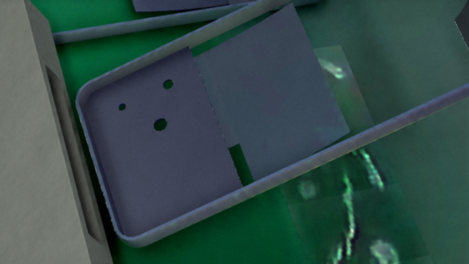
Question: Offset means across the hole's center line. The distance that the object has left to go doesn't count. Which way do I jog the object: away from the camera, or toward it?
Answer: toward
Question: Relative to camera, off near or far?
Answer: Far
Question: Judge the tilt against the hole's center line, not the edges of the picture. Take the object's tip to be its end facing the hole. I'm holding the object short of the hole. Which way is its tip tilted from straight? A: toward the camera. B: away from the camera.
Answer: A
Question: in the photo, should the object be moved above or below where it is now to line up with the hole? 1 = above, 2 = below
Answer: 1
